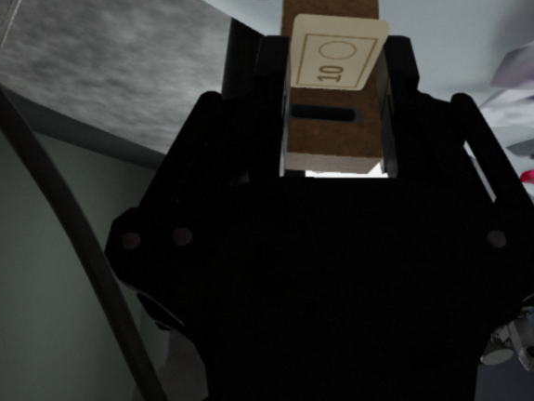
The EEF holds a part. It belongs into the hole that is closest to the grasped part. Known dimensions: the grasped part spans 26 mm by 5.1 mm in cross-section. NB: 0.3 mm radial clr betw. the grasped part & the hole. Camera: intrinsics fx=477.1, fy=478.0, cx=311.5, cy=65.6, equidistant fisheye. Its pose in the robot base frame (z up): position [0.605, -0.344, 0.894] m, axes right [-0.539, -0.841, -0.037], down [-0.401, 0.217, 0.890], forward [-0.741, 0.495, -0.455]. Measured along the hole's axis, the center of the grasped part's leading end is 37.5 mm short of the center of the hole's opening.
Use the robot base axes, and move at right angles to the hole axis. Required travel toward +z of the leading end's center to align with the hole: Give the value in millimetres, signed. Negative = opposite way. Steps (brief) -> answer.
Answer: Move to the right ≈ 3.5 mm, along [-0.61, -0.73, 0.31]
Move away from the viewer ≈ 5.7 mm, along [-0.20, -0.23, -0.95]
z: 3.5 × 0.31 + 5.7 × -0.95 = -4.3 mm
Final answer: -4.3
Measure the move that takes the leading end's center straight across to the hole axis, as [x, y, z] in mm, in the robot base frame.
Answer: [-3.2, -3.9, -4.3]
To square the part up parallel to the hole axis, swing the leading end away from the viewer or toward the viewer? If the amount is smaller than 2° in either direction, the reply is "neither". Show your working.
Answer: Leading end at (324, 83)
30 mm back along its center line: (339, 37)
If it were straight, that would be at (340, 38)
The difference has a component of 1.0 px away from the viewer
At about 3.06 px/mm, that's 1.0 / 3.06 = 0.3 mm
Its back end leans asin(0.3 / 30) = 1° that way, so its leading end points toward the viewer
Final answer: neither
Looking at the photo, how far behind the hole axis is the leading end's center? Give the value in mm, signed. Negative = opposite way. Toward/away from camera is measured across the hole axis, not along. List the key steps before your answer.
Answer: Leading end at (324, 83), hole at (323, 113)
Gap along the axis ≈ 37.5 mm
Pushed straight in, it lands at (310, 122)
Its miss has a component of 12.9 px toward the viewer
Scale that way ≈ 2.28 px/mm
Offset = 12.9 / 2.28 = 5.7 mm
Final answer: -5.7
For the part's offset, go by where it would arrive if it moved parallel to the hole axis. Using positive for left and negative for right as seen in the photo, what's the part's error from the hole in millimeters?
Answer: +3.5 mm
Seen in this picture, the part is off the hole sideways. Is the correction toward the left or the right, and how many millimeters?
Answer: Toward the right, 3.5 mm
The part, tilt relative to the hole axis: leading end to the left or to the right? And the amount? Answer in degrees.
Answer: Right, 1°
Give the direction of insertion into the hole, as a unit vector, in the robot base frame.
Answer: [-0.77, 0.64, 0.00]
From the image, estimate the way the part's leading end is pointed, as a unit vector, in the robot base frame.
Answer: [-0.78, 0.63, 0.02]
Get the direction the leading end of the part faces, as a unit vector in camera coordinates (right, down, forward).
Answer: [-0.11, 0.46, 0.88]
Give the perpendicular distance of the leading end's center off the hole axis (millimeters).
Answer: 6.6 mm
